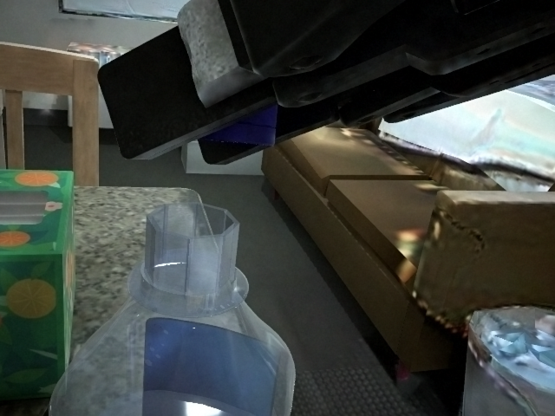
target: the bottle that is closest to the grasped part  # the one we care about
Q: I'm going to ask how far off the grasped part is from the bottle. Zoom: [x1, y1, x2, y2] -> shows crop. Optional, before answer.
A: [50, 70, 310, 330]
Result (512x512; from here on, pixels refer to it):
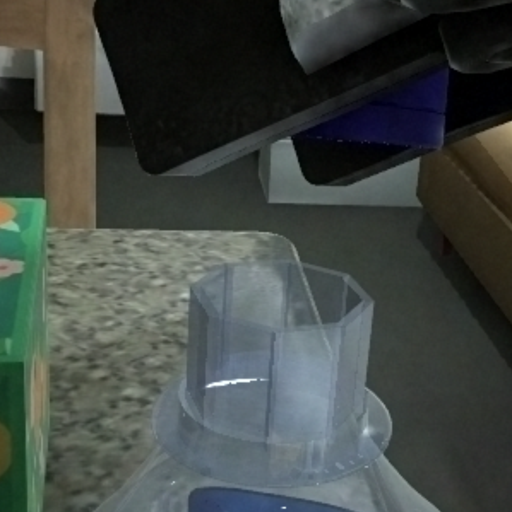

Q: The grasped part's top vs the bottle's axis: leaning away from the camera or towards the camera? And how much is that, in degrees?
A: away, 17 degrees

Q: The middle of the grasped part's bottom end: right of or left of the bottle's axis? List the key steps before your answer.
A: Lower end at (321, 138), bottle at (283, 293)
Gap along the axis ≈ 22.7 mm
Pushed straight on, it lands at (307, 308)
Its miss has a component of 25.5 px right
Scale that way ≈ 7.78 px/mm
Offset = 25.5 / 7.78 = 3.3 mm
=> right

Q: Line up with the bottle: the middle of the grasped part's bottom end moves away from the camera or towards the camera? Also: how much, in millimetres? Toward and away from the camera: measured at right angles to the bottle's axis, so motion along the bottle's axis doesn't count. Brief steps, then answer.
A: Lower end at (321, 138), bottle at (283, 293)
Gap along the axis ≈ 22.7 mm
Pushed straight on, it lands at (307, 308)
Its miss has a component of 12.9 px towards the camera
Scale that way ≈ 3.23 px/mm
Offset = 12.9 / 3.23 = 4.0 mm
=> away, 4.0 mm
